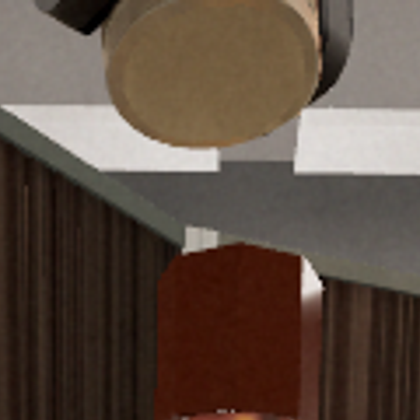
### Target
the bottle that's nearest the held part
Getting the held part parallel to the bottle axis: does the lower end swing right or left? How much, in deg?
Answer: 7 deg left
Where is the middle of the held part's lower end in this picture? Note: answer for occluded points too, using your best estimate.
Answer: (216, 86)
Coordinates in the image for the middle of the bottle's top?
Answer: (239, 283)
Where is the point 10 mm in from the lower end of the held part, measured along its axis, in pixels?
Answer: (208, 11)
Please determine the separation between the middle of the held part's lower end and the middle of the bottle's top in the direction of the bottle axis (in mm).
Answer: 26.7
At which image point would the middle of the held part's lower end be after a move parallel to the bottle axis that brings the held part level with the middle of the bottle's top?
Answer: (212, 284)
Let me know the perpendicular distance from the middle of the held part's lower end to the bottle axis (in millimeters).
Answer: 4.0
